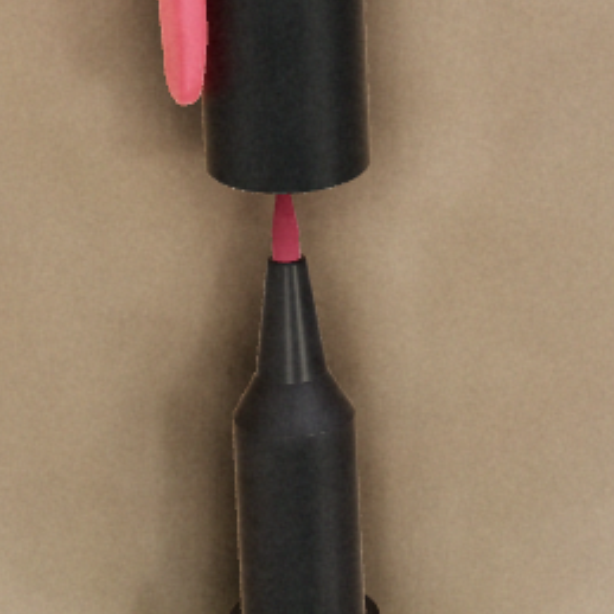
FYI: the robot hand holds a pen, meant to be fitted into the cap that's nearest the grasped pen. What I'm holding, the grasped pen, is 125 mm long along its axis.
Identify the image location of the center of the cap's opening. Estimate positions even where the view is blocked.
[288, 164]

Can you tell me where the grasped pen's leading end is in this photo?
[282, 184]

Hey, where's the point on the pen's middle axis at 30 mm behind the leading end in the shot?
[302, 594]

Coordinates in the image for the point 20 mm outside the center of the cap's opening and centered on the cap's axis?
[300, 437]

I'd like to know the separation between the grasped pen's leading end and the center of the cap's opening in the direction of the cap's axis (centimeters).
0.24 cm

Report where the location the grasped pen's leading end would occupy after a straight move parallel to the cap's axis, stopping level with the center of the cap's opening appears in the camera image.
[281, 151]

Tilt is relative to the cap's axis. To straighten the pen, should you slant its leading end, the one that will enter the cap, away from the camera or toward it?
toward

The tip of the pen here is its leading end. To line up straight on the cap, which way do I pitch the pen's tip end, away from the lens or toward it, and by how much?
Toward the lens, 6°

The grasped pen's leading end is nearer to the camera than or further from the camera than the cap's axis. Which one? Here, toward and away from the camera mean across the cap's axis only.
Further
